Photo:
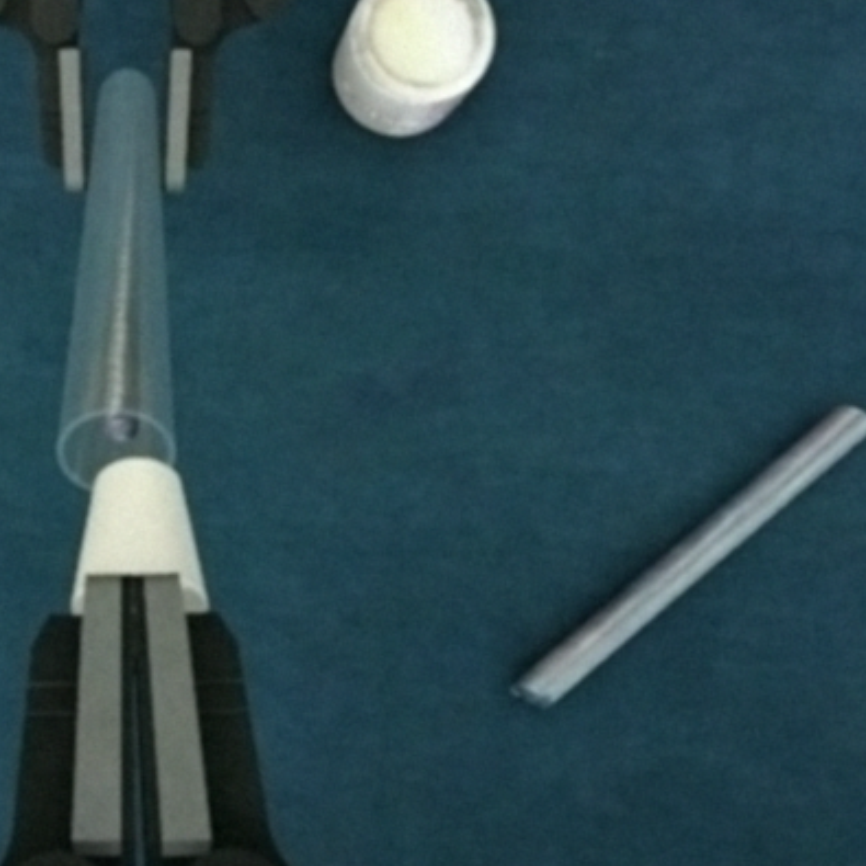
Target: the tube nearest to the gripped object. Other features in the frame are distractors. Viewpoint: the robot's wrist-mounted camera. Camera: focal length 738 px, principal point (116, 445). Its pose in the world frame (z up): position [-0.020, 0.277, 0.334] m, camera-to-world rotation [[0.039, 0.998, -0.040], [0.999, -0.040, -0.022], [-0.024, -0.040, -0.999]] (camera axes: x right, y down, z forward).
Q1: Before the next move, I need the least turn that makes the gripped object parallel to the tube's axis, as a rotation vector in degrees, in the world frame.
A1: [0, -4, 0]
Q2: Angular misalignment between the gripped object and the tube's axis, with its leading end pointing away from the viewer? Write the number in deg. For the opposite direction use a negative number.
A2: -4
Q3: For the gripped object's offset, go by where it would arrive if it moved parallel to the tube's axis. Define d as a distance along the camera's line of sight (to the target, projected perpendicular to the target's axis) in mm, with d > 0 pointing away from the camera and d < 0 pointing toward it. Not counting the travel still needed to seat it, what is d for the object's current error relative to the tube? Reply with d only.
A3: 4
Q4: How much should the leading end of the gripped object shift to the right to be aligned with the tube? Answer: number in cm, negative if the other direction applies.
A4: -0.4
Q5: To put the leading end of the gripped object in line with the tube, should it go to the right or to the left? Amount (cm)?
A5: Left, 0.4 cm
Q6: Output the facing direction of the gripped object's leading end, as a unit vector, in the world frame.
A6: [-0.75, 0.02, -0.66]
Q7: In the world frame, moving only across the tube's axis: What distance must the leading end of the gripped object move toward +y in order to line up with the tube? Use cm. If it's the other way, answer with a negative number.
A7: -0.4
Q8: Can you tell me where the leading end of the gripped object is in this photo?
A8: (137, 484)
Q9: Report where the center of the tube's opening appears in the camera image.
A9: (116, 455)
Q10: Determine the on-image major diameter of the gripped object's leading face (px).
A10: 86 px
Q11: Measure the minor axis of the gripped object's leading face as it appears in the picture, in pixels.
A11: 56 px
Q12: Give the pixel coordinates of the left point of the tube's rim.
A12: (63, 455)
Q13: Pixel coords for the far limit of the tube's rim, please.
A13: (116, 492)
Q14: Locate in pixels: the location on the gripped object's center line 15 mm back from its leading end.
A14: (138, 554)
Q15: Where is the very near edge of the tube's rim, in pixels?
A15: (115, 415)
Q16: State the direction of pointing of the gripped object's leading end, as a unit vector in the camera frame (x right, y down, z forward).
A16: [0.01, -0.72, 0.69]
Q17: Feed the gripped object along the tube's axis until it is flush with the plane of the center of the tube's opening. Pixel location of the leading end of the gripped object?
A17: (137, 473)
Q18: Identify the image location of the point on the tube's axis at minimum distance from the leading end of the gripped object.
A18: (115, 467)
